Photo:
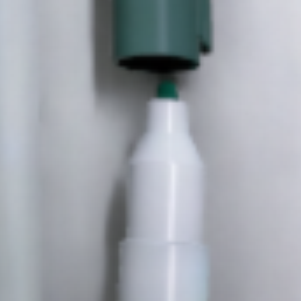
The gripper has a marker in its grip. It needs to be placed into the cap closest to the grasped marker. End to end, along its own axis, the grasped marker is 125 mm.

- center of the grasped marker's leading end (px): (167, 81)
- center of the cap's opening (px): (156, 63)
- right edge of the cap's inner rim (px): (195, 65)
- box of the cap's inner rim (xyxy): [116, 55, 195, 72]
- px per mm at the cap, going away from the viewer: 1.2
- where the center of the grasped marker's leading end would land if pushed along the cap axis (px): (166, 63)
